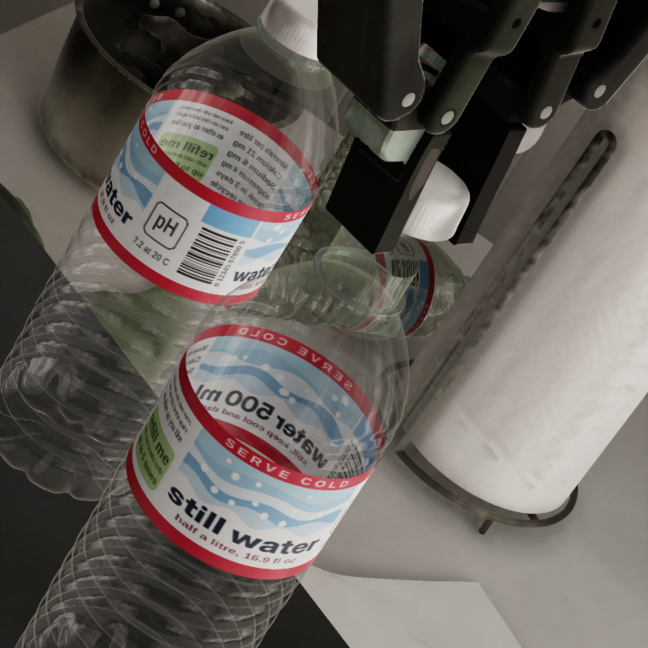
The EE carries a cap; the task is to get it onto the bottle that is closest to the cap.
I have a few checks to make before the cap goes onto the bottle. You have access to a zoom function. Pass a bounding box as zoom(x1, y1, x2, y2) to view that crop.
zoom(290, 140, 510, 360)
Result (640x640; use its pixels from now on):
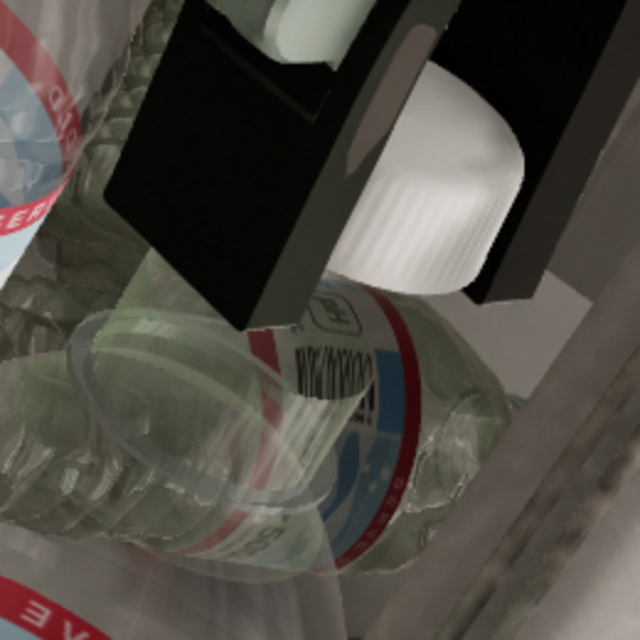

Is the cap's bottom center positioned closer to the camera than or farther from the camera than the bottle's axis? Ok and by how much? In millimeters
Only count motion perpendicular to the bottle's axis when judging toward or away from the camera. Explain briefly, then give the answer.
Bottom at (345, 205), bottle at (206, 403)
Gap along the axis ≈ 23.3 mm
Pushed straight on, it lands at (226, 394)
Its miss has a component of 18.6 px farther from the camera
Scale that way ≈ 5.1 px/mm
Offset = 18.6 / 5.1 = 3.6 mm
Final answer: 3.6 mm farther

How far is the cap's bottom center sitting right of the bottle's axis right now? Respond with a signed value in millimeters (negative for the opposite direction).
1.2

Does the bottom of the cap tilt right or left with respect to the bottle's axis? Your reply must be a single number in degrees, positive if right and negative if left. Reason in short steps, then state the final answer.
Bottom at (345, 205)
10 mm back along its center line: (391, 116)
If it were straight, that would be at (398, 121)
The difference has a component of 8.7 px left
At about 11.02 px/mm, that's 8.7 / 11.02 = 0.8 mm
Its rear end leans asin(0.8 / 10) = 5° that way, so its bottom points right
Final answer: 5

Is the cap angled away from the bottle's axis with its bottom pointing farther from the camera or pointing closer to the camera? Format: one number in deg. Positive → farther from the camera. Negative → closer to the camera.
-1

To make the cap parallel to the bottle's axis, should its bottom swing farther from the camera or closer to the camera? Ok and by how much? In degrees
1 degree farther

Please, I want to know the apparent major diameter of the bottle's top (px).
303

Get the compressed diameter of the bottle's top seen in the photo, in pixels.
144

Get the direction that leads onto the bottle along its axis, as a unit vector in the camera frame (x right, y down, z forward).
[-0.46, 0.74, 0.50]

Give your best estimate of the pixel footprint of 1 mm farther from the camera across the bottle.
5.1
